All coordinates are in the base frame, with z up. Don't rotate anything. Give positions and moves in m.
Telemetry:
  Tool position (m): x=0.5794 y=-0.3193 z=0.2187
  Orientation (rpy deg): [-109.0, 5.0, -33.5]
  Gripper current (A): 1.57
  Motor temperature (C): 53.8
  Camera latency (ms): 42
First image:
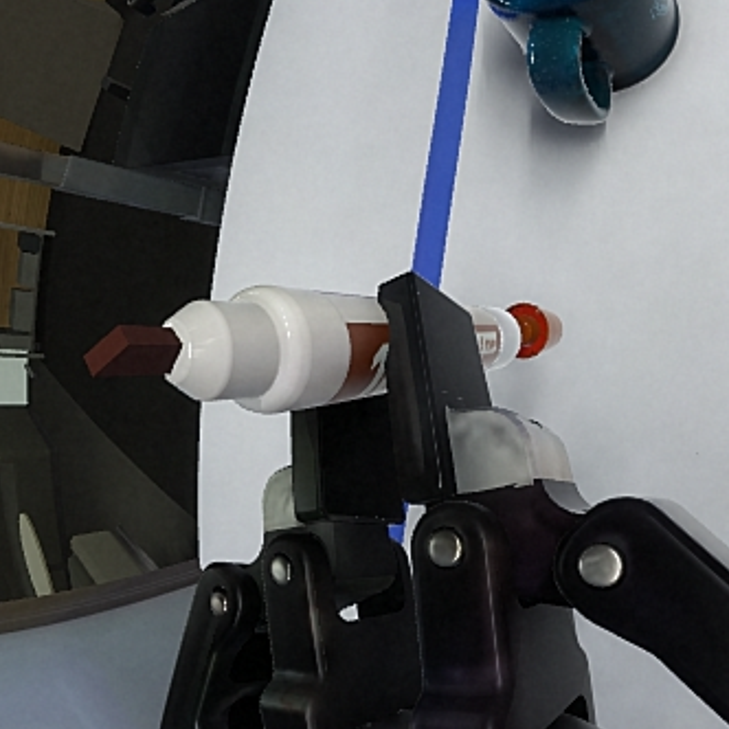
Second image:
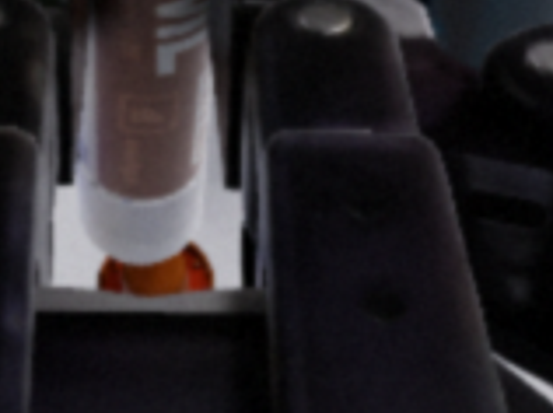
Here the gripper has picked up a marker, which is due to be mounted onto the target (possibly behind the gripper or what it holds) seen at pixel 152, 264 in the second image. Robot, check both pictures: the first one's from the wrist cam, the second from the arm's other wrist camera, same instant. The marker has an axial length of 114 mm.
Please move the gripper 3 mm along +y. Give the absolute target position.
x=0.5794 y=-0.3163 z=0.2187
